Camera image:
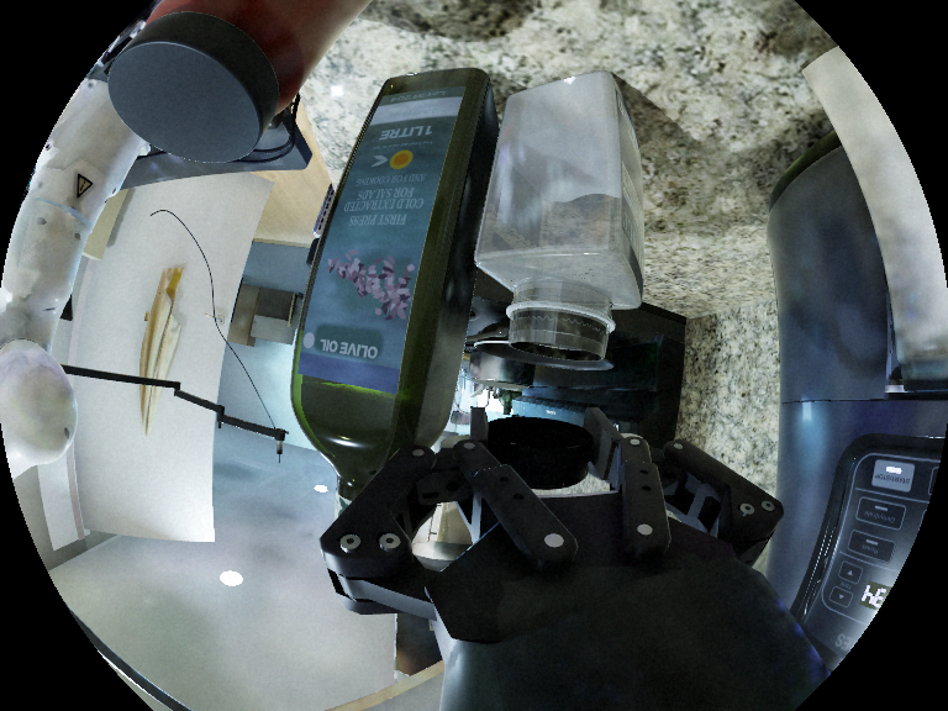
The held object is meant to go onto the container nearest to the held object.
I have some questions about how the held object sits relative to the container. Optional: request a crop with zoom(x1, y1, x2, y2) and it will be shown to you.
zoom(430, 310, 620, 500)
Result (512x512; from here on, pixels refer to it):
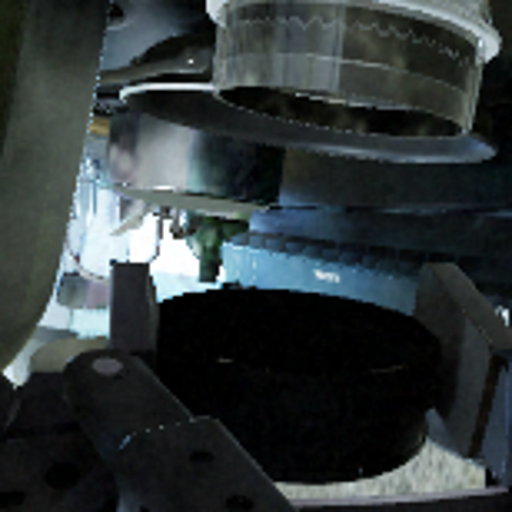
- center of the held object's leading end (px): (293,325)
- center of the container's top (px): (340,115)
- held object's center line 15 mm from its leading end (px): (284,401)
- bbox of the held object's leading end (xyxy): [143, 287, 441, 376]
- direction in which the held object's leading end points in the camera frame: [0.07, -1.00, -0.07]
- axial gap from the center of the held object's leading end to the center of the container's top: 39 mm
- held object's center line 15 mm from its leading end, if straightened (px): (278,404)

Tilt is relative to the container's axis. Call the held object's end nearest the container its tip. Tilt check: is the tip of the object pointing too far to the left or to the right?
left

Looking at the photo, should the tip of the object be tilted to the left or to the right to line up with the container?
To the right.

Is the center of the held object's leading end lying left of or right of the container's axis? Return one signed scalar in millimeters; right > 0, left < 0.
-3

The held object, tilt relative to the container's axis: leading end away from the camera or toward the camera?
toward

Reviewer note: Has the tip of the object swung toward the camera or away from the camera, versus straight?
The tip has swung 10.7° toward the camera.
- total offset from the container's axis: 3 mm
